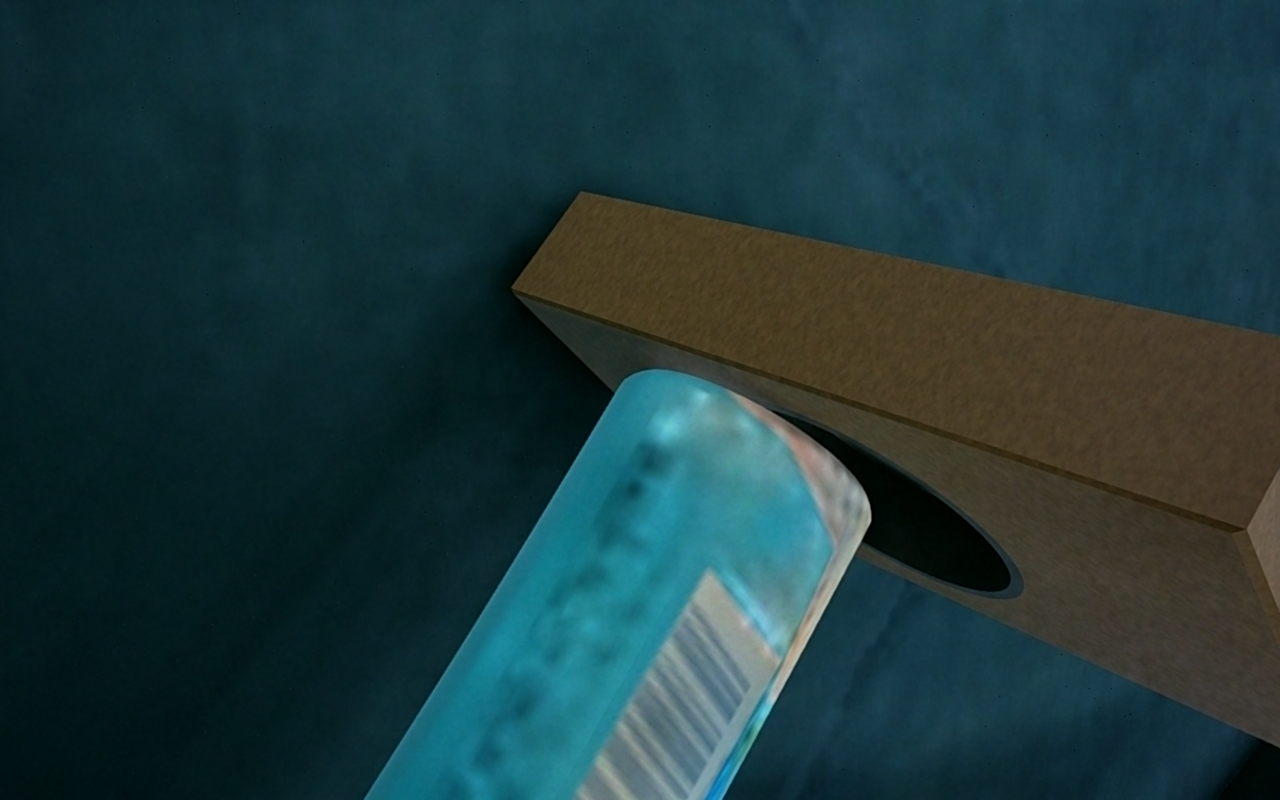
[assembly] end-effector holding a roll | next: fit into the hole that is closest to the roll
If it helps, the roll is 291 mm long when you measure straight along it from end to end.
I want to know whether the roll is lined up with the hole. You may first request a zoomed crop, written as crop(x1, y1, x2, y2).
crop(410, 40, 1170, 800)
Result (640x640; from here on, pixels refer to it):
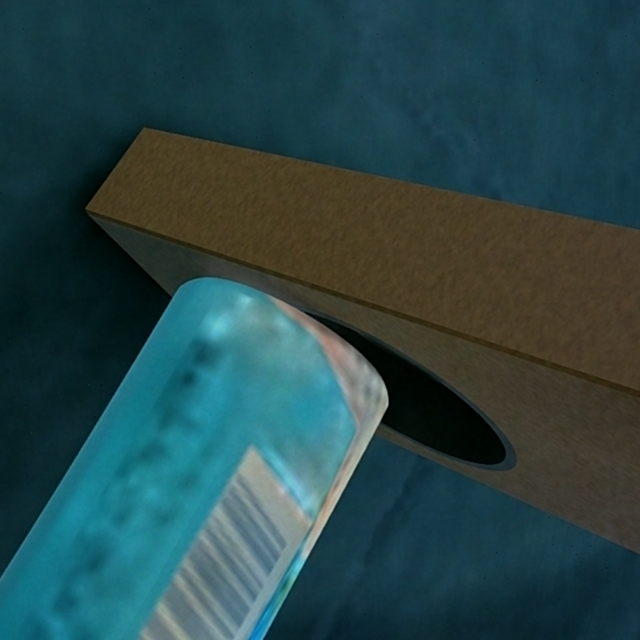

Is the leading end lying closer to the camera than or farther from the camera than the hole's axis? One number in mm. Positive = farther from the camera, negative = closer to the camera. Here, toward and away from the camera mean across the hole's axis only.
-1

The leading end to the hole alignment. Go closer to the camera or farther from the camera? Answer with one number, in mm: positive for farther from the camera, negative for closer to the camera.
1

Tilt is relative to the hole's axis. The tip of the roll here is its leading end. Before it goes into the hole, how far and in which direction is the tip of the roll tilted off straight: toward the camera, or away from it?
2° away from the camera

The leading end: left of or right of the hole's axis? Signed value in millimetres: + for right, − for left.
-20

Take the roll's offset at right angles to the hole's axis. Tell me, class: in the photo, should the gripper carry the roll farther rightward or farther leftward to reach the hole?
It should carry it farther rightward.

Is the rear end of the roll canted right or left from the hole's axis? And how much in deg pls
right, 3°

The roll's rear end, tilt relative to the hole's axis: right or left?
right
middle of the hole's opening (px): [381, 388]
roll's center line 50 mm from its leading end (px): [150, 575]
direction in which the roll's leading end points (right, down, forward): [0.51, -0.82, 0.25]
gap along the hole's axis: 2 mm
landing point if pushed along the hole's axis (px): [293, 331]
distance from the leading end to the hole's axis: 20 mm
